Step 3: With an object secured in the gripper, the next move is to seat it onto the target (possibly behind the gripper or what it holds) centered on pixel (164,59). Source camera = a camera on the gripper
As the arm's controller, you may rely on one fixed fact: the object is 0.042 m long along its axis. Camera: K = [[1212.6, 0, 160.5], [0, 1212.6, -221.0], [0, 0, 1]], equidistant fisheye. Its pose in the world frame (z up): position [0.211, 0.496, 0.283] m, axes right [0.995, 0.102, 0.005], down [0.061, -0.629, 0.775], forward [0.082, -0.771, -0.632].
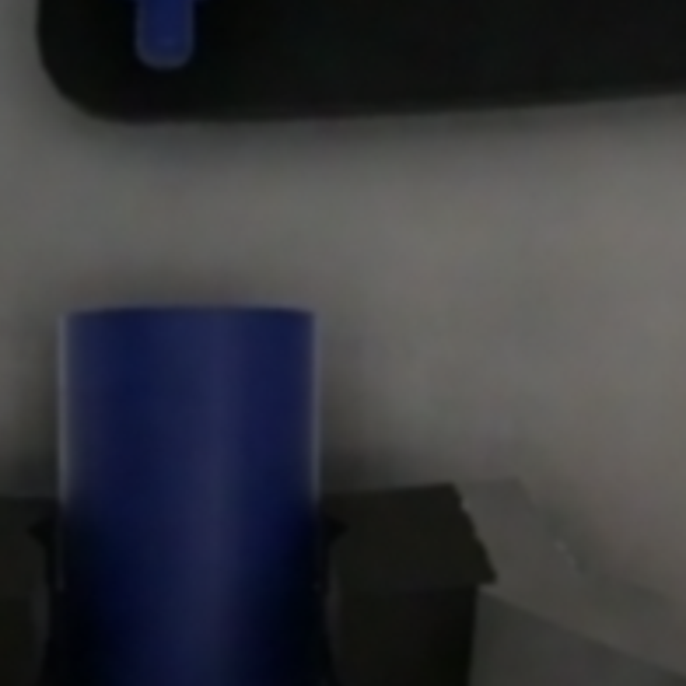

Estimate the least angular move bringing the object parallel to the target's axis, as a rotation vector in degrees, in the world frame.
[-8, -1, 0]
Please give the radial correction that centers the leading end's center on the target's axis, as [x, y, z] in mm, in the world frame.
[-1.7, -0.2, 0.0]
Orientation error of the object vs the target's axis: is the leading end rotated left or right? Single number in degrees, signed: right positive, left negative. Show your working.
Leading end at (188, 320)
20 mm back along its center line: (190, 583)
If it were straight, that would be at (192, 585)
The difference has a component of 1.6 px left
At about 14.38 px/mm, that's 1.6 / 14.38 = 0.1 mm
Its rear end leans asin(0.1 / 20) = 0° that way
Final answer: 0
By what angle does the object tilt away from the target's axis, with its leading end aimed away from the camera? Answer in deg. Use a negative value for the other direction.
-8
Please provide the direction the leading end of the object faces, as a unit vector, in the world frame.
[-0.01, 0.14, -0.99]
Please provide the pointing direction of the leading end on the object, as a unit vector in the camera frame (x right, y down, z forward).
[0.00, -0.86, 0.52]
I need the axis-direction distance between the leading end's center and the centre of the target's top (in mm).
21.8
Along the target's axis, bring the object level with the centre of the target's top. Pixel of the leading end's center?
(184, 59)
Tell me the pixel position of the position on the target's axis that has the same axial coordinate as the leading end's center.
(166, 320)
